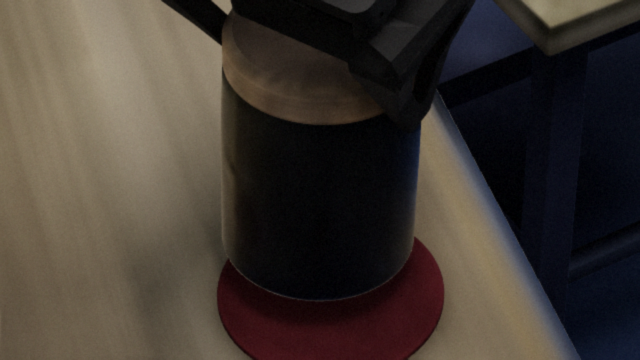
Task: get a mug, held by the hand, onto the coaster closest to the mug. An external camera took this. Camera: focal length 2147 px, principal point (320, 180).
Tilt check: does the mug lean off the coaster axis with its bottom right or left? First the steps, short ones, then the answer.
Bottom at (317, 235)
50 mm back along its center line: (320, 139)
If it were straight, that would be at (314, 146)
The difference has a component of 6.4 px right
At about 2.55 px/mm, that's 6.4 / 2.55 = 2.5 mm
Its upper end leans asin(2.5 / 50) = 3° that way, so its bottom points left
=> left
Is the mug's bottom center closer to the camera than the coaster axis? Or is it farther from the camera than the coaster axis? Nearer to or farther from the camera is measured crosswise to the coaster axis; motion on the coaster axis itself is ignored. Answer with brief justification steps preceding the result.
Bottom at (317, 235), coaster at (329, 290)
Gap along the axis ≈ 15.9 mm
Pushed straight on, it lands at (318, 261)
Its miss has a component of 28.6 px farther from the camera
Scale that way ≈ 1.79 px/mm
Offset = 28.6 / 1.79 = 16.0 mm
=> farther
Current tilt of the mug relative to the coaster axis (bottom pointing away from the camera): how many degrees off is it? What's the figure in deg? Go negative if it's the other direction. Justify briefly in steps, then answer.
If it were straight, the mug would be seen about 44° from end-on
It's seen about 48° from end-on
Its upper end leans 48 - 44 = 4° farther from the camera, so its bottom points closer to the camera
=> -4
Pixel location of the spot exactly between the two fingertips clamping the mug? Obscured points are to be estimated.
(330, 82)
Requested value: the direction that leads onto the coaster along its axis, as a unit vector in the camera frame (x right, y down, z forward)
[0.02, 0.71, 0.70]
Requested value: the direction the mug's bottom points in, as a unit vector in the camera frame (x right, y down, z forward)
[-0.03, 0.76, 0.65]
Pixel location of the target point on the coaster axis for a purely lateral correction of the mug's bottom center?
(328, 263)
